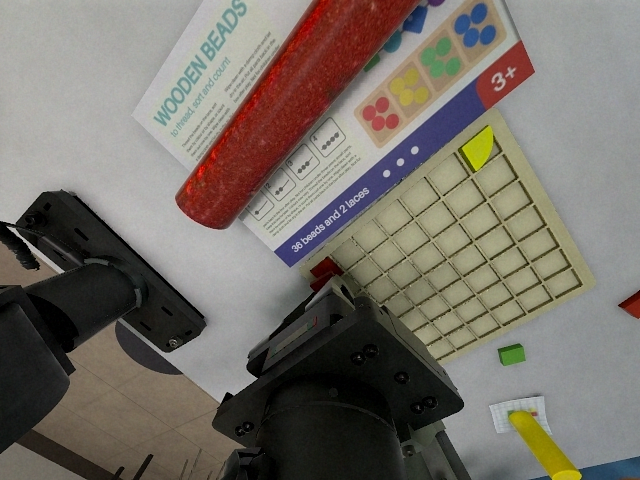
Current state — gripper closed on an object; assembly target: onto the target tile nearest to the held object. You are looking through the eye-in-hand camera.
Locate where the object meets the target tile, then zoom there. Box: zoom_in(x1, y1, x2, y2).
zoom_in(290, 230, 390, 330)
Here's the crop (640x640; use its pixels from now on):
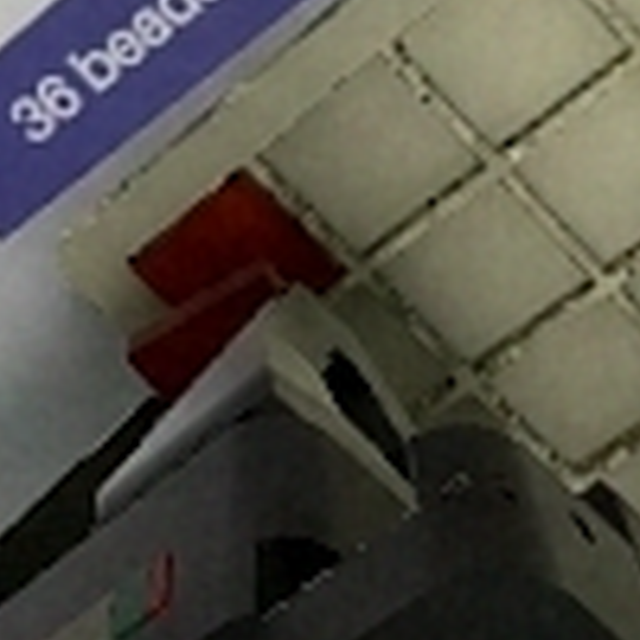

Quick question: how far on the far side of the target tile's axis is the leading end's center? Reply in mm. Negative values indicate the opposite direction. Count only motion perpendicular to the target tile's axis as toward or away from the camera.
4.0

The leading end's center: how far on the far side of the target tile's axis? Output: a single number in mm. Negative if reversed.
4.0

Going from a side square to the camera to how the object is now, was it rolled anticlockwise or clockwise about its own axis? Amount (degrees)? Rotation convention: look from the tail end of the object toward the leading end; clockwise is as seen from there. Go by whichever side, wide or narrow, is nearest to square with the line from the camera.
35° anticlockwise

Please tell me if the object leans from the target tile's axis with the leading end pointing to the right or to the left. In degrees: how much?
0°

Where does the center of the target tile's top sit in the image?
[237, 274]

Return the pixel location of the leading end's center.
[242, 355]

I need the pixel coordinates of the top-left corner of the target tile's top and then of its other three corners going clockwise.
[128, 270], [239, 174], [346, 277], [234, 367]

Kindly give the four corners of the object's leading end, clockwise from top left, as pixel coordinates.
[126, 336], [263, 254], [357, 374], [222, 449]

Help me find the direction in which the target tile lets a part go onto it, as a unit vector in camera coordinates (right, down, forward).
[0.04, -0.33, 0.94]

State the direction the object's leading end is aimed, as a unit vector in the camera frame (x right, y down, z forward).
[0.04, -0.36, 0.93]

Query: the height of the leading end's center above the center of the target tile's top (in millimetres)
17.5
